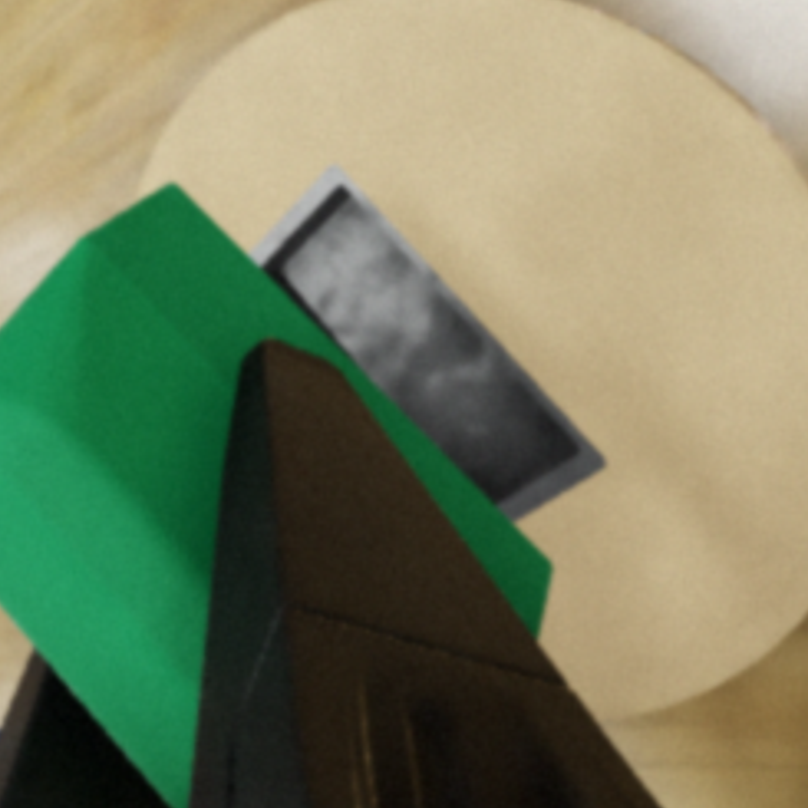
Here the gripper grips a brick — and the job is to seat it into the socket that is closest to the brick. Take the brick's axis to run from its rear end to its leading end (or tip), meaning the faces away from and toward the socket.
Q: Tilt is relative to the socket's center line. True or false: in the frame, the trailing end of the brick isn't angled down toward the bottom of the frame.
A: False
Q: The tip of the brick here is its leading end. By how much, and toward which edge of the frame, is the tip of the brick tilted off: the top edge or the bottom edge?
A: 13° toward the top edge
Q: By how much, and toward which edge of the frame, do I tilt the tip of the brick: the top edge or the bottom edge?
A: 13° toward the bottom edge
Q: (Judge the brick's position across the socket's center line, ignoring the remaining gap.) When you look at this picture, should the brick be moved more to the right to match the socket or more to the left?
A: left
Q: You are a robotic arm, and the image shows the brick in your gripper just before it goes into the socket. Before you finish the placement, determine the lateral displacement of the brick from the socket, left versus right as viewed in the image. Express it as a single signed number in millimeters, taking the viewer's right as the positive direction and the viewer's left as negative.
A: +9.4 mm
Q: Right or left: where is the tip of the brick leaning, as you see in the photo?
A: left
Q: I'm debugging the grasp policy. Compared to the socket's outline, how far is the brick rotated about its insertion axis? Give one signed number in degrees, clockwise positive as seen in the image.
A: 2°
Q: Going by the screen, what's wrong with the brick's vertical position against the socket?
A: It's high
